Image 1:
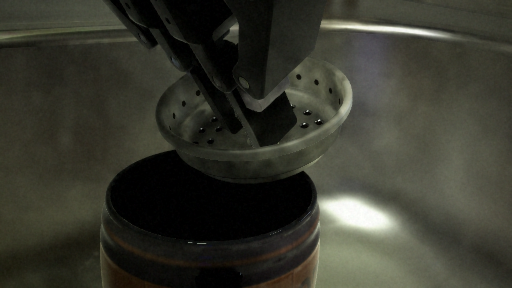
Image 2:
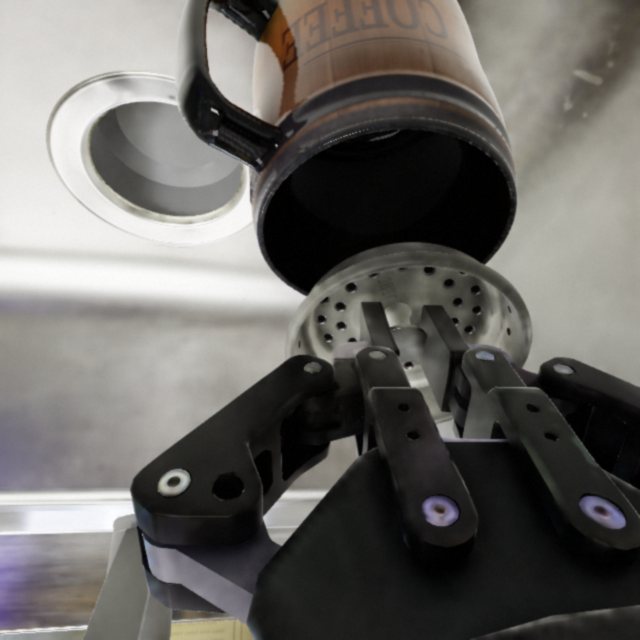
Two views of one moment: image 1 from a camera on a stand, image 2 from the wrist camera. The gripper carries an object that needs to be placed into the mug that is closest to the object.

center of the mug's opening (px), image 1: x=213, y=185
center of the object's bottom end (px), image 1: x=258, y=140
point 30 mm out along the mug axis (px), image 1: x=214, y=116
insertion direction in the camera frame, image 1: [-0.04, 0.93, 0.38]
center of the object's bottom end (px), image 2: x=398, y=312
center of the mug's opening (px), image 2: x=385, y=237
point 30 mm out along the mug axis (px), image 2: x=398, y=313
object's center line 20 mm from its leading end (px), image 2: x=404, y=351
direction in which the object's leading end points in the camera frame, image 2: [0.01, -0.68, 0.73]
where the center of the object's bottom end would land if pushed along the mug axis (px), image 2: x=394, y=290
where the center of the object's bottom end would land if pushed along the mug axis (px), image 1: x=257, y=161
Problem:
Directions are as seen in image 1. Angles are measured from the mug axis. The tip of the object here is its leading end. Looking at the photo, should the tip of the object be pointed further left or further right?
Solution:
It should be pointed further left.
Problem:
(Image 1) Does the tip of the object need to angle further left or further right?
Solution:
Further left
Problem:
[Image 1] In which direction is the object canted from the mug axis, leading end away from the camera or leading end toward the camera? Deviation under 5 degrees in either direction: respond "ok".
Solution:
away
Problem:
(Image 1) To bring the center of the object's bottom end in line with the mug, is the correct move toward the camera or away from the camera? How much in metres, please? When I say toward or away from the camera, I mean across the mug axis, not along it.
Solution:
toward, 0.0256 m
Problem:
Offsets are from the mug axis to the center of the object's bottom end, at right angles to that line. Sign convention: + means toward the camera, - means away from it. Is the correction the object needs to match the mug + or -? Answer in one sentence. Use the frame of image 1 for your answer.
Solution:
The correction is +.
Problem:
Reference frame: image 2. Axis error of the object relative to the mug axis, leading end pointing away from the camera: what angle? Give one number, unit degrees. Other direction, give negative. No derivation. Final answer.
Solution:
15.7
